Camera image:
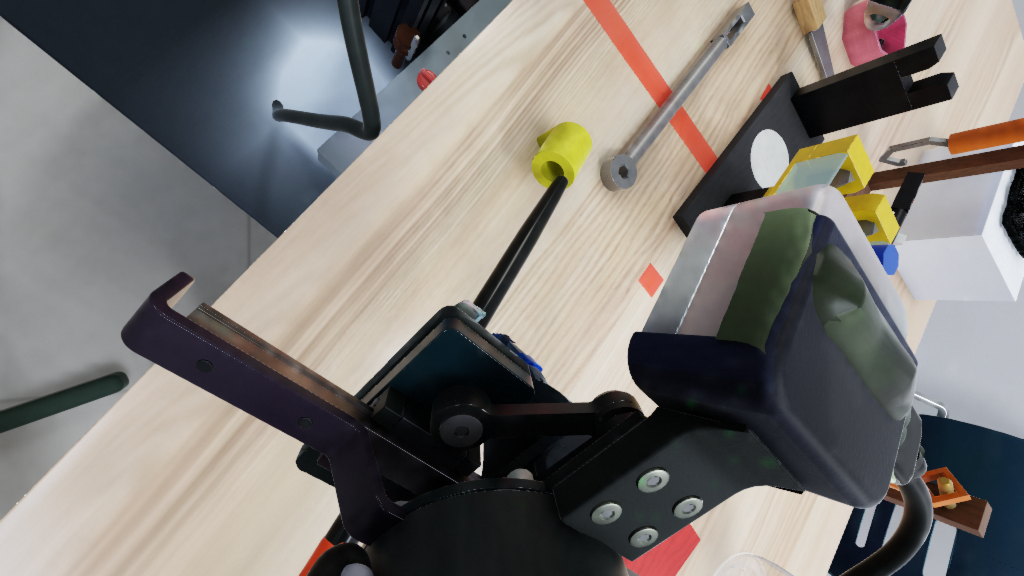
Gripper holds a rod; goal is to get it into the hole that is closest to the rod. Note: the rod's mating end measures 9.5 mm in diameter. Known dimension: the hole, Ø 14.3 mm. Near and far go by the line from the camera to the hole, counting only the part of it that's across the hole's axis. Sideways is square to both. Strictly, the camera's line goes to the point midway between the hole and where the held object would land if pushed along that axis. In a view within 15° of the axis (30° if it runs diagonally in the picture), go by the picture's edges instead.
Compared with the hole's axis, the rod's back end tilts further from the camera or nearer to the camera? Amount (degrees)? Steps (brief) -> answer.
Leading end at [562, 178]
50 mm back along its center line: [523, 242]
If it were straight, that would be at [527, 238]
The difference has a component of 5.9 px further from the camera
At about 1.24 px/mm, that's 5.9 / 1.24 = 4.8 mm
Its back end leans asin(4.8 / 50) = 6° that way, so its leading end points nearer to the camera
Answer: 6° further

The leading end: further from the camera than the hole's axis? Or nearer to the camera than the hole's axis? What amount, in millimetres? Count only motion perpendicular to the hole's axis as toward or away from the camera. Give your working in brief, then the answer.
Leading end at [562, 178], hole at [552, 171]
Gap along the axis ≈ 5.0 mm
Pushed straight in, it lands at [566, 173]
Its miss has a component of 5.7 px nearer to the camera
Scale that way ≈ 1.36 px/mm
Offset = 5.7 / 1.36 = 4.2 mm
Answer: 4.2 mm nearer
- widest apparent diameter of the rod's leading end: 14 px
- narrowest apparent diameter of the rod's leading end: 10 px
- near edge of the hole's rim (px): [557, 163]
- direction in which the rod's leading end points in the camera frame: [0.45, -0.77, 0.45]
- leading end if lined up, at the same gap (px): [549, 176]
